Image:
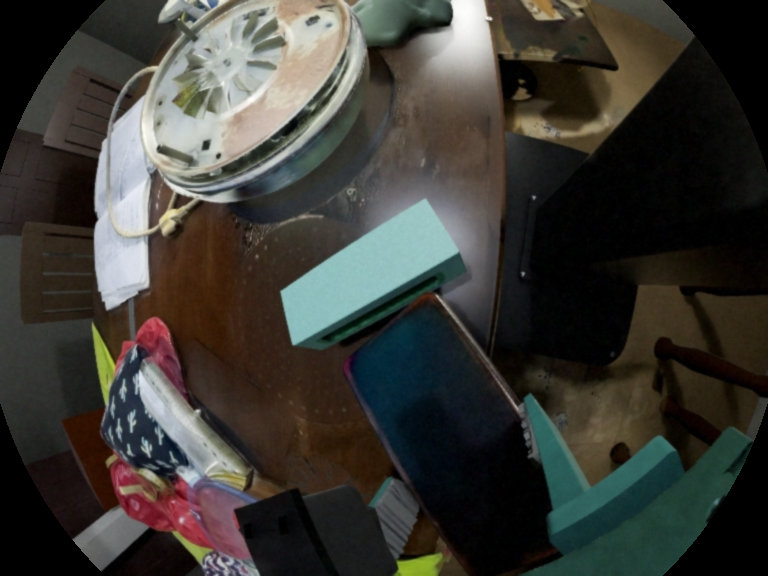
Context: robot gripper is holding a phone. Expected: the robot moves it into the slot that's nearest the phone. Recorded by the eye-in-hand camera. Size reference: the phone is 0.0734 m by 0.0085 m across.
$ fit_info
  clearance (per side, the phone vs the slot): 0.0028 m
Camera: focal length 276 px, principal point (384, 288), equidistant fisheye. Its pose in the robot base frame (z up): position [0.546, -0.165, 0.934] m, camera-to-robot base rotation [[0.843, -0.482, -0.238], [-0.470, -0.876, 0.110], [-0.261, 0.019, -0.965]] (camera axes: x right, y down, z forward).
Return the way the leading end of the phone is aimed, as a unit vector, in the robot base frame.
[-0.18, 0.91, -0.37]
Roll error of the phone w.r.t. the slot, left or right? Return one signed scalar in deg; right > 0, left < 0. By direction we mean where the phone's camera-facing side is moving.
-7
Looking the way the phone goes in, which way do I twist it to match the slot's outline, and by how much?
Clockwise, 7°
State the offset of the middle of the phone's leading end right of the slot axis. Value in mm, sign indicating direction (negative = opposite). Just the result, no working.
-1
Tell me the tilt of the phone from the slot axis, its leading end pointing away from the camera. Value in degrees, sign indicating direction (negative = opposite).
5
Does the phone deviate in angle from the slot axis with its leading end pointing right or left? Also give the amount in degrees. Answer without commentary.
Left, 9°
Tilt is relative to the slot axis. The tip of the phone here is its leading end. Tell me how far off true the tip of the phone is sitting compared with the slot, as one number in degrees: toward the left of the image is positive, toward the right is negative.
9°
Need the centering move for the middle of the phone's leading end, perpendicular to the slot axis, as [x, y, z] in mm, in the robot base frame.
[-0.3, -0.8, -2.2]
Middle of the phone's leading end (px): (384, 328)
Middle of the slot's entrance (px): (378, 312)
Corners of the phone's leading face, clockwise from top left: (341, 361), (425, 288), (430, 292), (349, 361)
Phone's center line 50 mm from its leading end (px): (432, 405)
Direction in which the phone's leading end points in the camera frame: [-0.48, -0.72, 0.50]
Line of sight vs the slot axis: 69°
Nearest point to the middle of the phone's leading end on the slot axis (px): (385, 329)
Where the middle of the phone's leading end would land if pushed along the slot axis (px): (377, 311)
